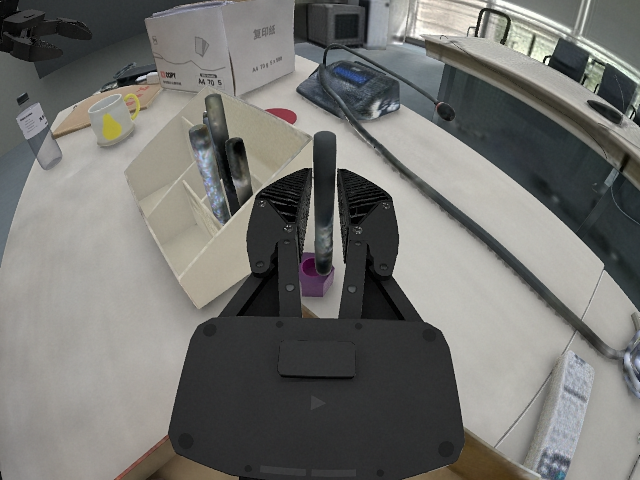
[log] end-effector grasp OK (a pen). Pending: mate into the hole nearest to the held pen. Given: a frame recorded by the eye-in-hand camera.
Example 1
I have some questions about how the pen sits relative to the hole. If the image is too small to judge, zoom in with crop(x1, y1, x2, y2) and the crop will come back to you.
crop(280, 210, 380, 310)
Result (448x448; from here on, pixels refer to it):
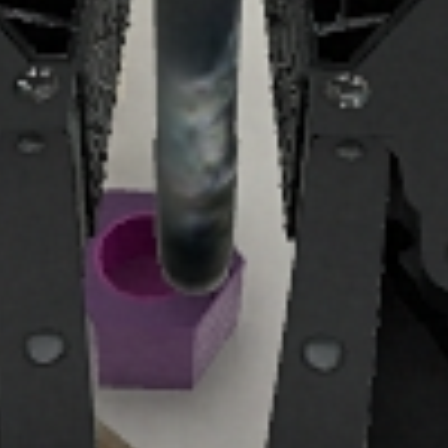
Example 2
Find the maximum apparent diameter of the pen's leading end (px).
68 px
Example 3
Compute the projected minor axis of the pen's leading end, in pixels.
55 px
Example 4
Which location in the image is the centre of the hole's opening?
[148, 256]
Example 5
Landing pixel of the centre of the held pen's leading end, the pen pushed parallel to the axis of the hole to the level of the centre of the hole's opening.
[194, 272]
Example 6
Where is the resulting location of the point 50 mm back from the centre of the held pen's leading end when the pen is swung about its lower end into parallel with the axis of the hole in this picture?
[202, 115]
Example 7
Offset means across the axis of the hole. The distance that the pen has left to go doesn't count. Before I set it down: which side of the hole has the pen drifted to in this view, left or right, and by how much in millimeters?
Right, 10.0 millimeters
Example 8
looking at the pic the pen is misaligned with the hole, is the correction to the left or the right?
to the left
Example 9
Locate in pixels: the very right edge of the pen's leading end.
[229, 269]
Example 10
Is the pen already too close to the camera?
Yes
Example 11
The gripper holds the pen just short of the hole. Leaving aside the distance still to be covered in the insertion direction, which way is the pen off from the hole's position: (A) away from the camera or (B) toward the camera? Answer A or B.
B
